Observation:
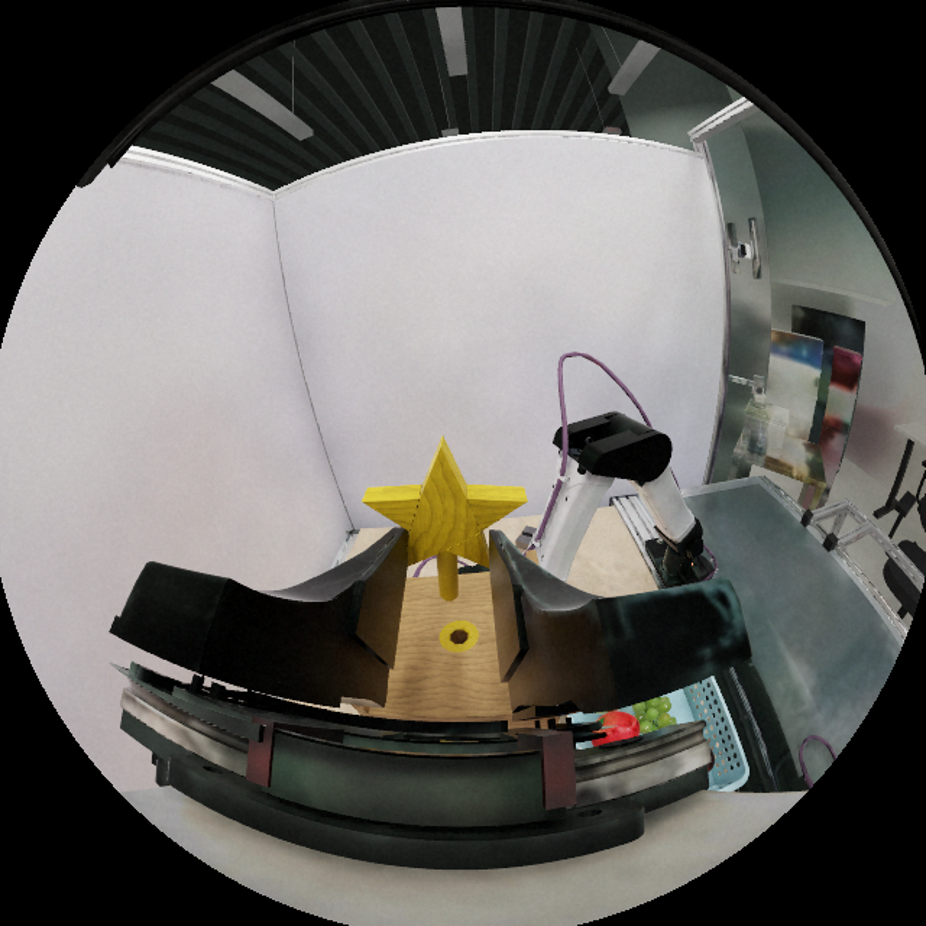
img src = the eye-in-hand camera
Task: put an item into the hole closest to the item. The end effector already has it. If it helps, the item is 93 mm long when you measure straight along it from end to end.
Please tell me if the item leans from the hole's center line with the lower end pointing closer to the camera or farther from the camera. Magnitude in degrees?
farther, 4.9°
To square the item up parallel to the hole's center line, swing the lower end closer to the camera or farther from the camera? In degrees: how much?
closer, 4.9°
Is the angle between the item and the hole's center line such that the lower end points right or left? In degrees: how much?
left, 6.8°
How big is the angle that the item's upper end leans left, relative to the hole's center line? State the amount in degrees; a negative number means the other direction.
-6.8
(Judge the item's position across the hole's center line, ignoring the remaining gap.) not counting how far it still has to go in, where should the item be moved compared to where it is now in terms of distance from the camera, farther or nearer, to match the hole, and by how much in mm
nearer, 4.4 mm
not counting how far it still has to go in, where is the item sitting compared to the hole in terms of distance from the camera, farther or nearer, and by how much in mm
farther, 4.4 mm
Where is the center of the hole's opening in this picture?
(458,635)
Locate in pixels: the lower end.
(449,595)
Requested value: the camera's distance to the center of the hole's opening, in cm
20.7 cm
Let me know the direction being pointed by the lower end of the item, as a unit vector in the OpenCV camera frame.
[0.01, 0.87, 0.49]
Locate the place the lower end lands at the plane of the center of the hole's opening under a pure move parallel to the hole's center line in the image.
(458,630)
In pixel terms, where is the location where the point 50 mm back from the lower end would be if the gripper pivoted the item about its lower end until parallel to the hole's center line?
(430,524)
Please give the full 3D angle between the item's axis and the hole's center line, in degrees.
8.4°
